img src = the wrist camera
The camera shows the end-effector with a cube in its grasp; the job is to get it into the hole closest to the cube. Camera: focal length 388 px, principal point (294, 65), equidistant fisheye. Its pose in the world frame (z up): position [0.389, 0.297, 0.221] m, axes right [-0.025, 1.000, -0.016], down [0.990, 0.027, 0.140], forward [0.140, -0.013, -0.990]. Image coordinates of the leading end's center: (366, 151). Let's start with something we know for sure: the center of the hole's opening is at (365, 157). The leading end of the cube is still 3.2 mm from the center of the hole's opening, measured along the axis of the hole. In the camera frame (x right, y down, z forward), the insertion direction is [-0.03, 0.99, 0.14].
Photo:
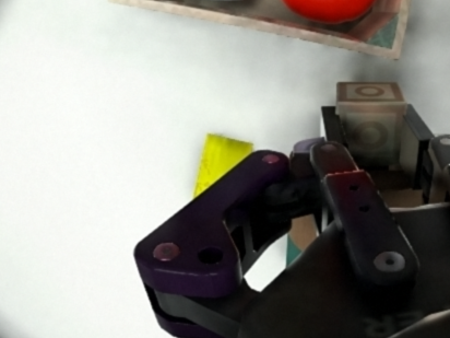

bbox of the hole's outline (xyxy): [331, 145, 403, 170]
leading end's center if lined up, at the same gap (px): (365, 150)
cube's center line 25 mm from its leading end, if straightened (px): (370, 98)
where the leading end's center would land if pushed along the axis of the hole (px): (366, 157)
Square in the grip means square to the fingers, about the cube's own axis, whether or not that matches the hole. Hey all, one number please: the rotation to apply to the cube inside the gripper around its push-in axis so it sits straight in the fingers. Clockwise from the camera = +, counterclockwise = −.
-7°
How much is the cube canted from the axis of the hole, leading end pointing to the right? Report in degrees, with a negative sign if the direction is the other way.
1
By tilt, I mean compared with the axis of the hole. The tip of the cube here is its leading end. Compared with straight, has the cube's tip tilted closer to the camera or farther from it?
Farther from the camera.
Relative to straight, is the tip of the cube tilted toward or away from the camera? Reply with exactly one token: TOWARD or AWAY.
AWAY
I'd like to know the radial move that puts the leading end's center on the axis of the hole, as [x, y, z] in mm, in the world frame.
[0.0, -0.5, -0.3]
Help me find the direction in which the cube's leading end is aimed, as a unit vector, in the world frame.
[0.99, 0.05, -0.11]
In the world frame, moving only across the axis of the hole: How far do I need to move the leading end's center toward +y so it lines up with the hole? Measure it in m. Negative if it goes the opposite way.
0.000
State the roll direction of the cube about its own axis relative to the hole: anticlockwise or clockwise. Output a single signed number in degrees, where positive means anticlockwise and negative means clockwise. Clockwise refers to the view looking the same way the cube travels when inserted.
-4
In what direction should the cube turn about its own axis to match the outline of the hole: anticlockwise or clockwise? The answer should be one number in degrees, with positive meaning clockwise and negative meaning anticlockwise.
-4
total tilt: 7°
